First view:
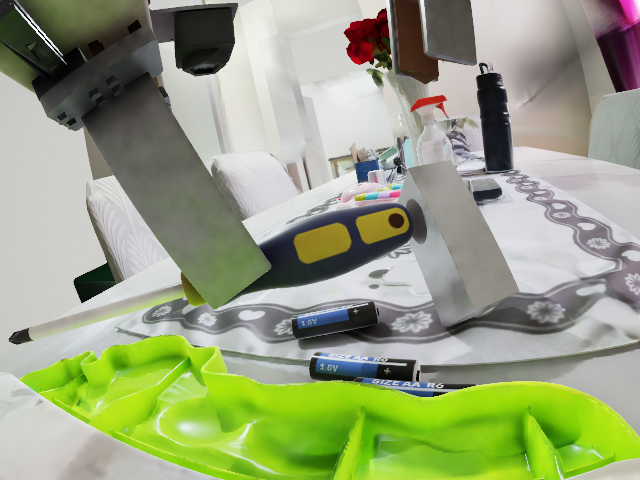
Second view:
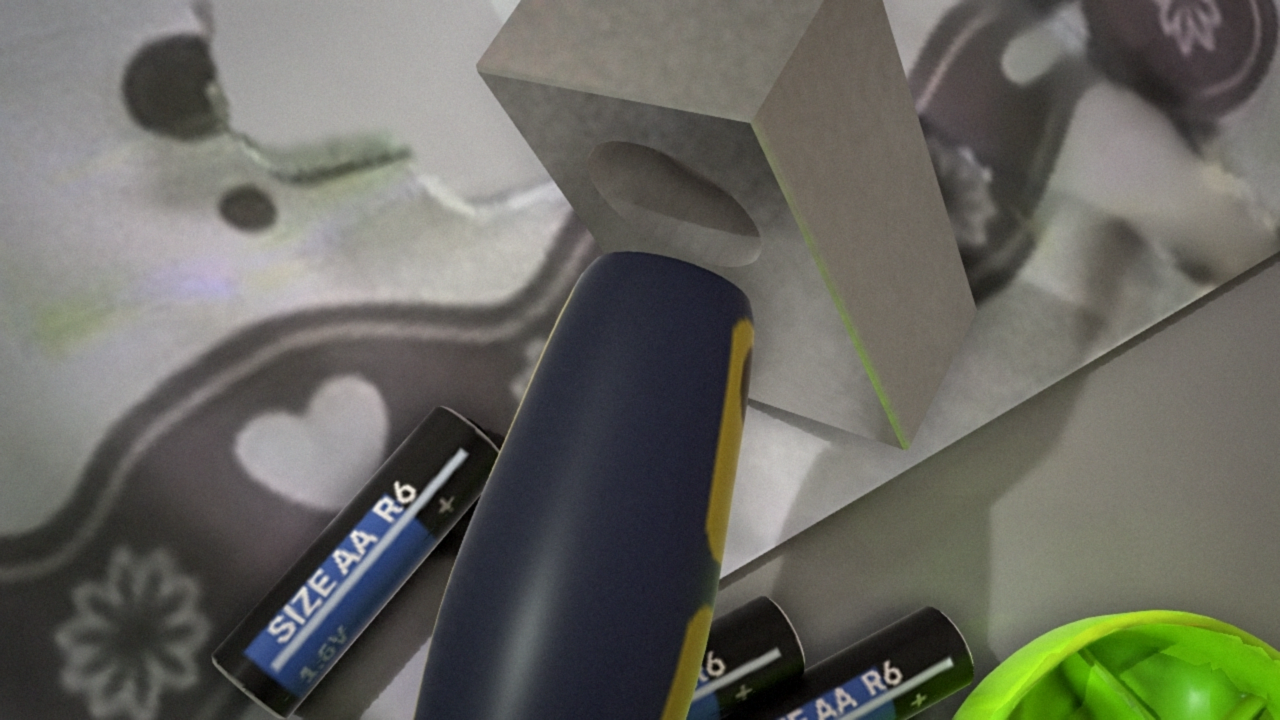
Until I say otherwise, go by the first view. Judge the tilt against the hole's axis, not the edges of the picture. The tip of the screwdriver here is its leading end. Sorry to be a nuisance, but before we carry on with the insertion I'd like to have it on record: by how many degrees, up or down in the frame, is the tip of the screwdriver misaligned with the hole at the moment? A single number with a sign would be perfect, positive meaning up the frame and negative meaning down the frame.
+2°
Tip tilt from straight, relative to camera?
13° away from the camera.
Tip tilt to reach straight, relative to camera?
13° toward the camera.
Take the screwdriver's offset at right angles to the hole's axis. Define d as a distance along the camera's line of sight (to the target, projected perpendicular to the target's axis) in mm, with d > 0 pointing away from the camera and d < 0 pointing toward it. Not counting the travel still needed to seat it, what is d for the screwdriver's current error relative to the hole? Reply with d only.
-5
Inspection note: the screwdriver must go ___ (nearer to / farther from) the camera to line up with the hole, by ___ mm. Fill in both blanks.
Farther from, 5 mm
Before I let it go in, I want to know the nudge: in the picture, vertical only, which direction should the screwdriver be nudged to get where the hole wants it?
Down
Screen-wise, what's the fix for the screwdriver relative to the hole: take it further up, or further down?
Take it further down on the screen.
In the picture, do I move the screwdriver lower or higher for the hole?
Move it lower in the picture.
